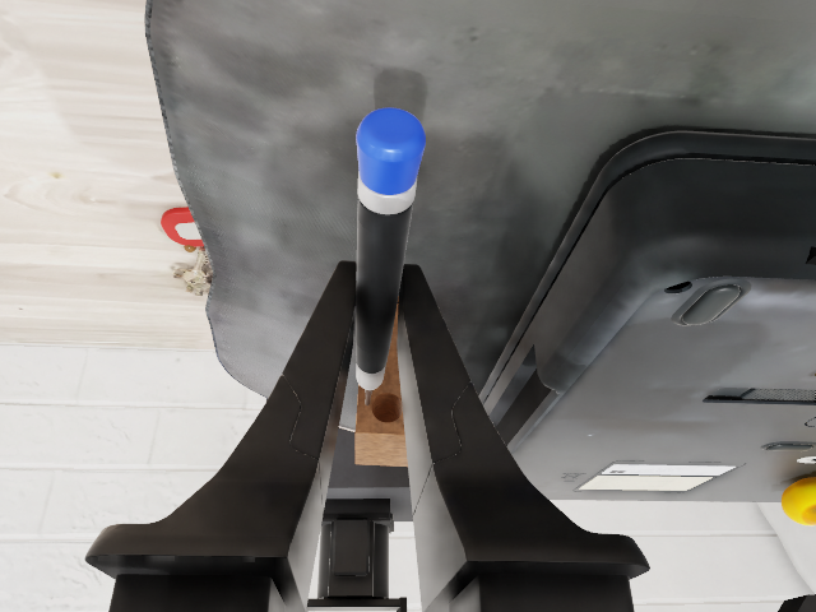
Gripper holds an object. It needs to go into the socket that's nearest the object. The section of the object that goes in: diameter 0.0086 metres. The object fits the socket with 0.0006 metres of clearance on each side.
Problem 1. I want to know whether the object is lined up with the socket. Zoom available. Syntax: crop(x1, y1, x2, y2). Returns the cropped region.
crop(290, 330, 420, 460)
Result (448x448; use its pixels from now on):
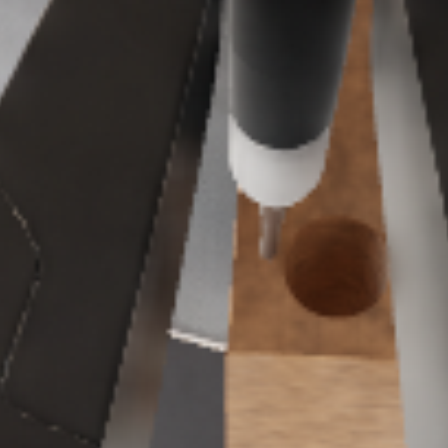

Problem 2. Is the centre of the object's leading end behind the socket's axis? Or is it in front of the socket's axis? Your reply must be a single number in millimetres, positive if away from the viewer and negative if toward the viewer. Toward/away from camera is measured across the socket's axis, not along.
-0.4

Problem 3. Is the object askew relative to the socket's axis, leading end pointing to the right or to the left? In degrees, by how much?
Left, 1°

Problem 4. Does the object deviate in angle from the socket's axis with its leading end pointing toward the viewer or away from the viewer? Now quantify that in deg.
Toward, 5°

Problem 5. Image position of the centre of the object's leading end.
x=268, y=261

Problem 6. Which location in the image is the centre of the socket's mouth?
x=337, y=266

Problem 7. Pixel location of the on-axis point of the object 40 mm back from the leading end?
x=288, y=40

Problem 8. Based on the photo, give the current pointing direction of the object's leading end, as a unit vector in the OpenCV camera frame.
[-0.09, 0.54, 0.83]

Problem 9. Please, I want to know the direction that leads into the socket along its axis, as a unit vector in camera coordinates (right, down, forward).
[-0.07, 0.47, 0.88]

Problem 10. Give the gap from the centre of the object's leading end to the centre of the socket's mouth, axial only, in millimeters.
1.1 mm

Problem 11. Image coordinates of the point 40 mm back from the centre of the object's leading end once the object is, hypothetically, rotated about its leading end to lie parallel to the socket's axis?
x=277, y=78

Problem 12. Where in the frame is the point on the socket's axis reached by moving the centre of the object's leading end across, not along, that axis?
x=337, y=262

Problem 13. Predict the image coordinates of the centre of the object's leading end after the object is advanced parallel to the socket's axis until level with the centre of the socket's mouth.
x=268, y=265
